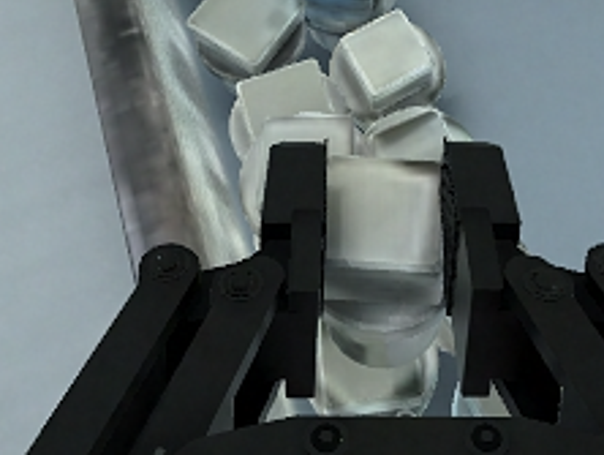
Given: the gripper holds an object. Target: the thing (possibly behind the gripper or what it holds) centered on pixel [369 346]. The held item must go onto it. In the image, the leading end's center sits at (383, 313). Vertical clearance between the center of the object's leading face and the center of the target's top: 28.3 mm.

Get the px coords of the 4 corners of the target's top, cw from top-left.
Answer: (316, 301), (410, 288), (424, 394), (325, 408)
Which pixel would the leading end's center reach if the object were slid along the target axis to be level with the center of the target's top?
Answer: (384, 357)
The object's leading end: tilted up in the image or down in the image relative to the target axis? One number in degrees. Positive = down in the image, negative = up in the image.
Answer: 15
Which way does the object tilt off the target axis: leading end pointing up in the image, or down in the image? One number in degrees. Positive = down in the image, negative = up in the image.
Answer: 15
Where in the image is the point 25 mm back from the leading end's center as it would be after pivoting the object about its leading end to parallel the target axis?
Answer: (382, 263)
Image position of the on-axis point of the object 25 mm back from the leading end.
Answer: (381, 222)
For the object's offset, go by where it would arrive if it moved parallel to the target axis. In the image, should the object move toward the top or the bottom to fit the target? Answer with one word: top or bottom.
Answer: top
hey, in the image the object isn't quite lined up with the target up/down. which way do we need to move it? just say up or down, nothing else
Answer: up
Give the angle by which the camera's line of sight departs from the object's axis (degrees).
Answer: 30 deg
